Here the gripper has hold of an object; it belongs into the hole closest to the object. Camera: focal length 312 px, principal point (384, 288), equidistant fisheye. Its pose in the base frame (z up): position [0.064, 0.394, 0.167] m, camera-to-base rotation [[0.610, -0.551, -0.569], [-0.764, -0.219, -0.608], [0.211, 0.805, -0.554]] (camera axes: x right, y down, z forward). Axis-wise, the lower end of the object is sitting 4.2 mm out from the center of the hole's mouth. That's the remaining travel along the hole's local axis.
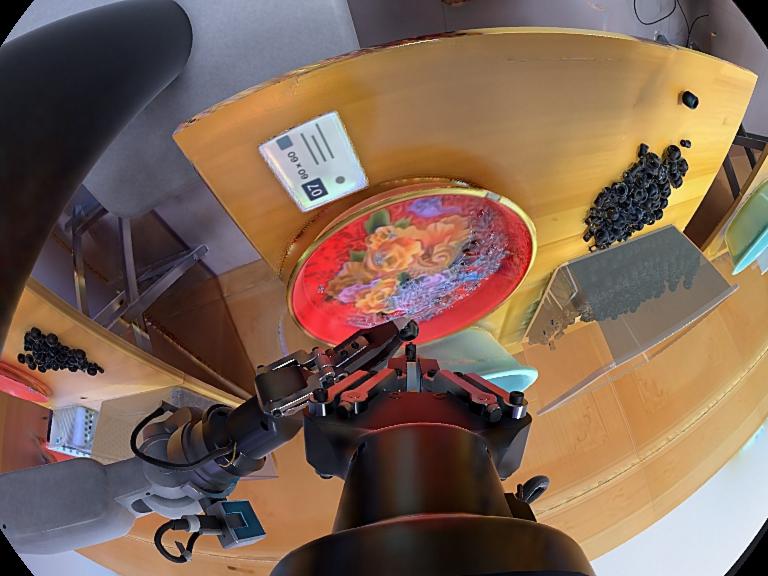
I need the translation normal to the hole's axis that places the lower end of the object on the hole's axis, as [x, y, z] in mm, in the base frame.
[-1.5, -1.6, 0.0]
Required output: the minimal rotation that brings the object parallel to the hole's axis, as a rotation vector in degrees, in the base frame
[0, 22, 0]
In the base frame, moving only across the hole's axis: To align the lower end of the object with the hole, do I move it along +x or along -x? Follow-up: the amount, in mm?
-x, 1.5 mm
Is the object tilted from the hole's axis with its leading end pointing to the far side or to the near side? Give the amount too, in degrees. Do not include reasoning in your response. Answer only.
Near side, 14 degrees
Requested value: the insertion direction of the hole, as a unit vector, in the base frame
[0.00, 0.00, -1.00]
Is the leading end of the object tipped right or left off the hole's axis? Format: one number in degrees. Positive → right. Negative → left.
17
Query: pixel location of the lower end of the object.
(410, 342)
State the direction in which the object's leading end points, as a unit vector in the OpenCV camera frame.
[0.04, -0.95, 0.31]
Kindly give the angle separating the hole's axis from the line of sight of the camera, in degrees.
66 degrees
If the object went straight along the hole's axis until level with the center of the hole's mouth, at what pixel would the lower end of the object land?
(409, 337)
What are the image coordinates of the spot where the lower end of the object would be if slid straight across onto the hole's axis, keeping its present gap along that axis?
(411, 343)
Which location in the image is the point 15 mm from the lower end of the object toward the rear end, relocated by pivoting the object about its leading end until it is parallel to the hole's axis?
(416, 360)
